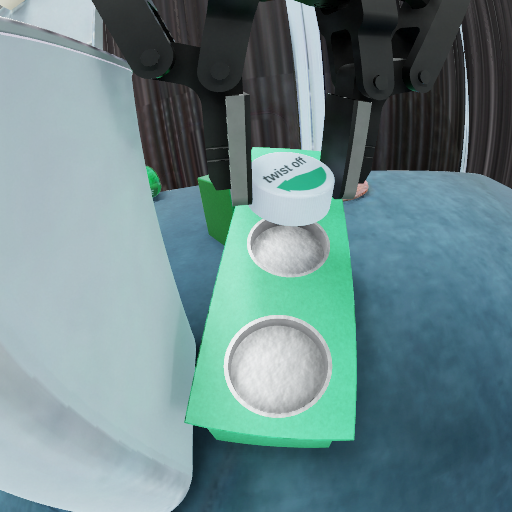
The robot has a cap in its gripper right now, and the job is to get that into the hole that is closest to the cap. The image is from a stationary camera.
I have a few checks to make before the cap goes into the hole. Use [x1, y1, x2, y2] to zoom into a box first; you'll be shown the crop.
[200, 150, 360, 310]
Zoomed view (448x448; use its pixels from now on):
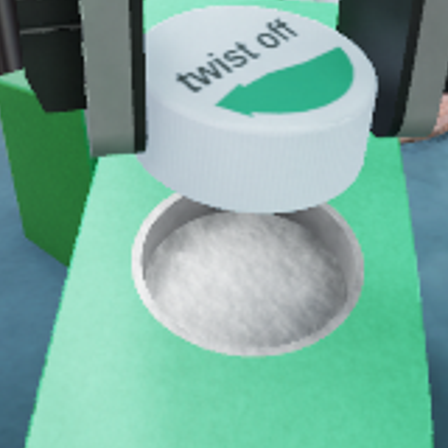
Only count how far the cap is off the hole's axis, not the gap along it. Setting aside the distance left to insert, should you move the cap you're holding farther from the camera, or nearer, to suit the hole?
Nearer
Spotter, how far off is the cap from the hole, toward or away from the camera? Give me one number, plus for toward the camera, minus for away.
-3.3 mm
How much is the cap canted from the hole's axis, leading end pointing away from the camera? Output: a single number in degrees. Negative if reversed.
-4.0
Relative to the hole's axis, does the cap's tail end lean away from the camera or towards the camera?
away
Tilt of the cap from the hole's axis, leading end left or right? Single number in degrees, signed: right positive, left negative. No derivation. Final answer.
-2.9
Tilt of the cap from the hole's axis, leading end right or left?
left
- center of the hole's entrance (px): (248, 256)
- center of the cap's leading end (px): (247, 133)
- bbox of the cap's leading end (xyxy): [129, 72, 363, 213]
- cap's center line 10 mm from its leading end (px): (254, 73)
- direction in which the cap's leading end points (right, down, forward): [-0.02, 0.65, 0.76]
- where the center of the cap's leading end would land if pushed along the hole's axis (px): (240, 240)
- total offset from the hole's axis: 3.6 mm
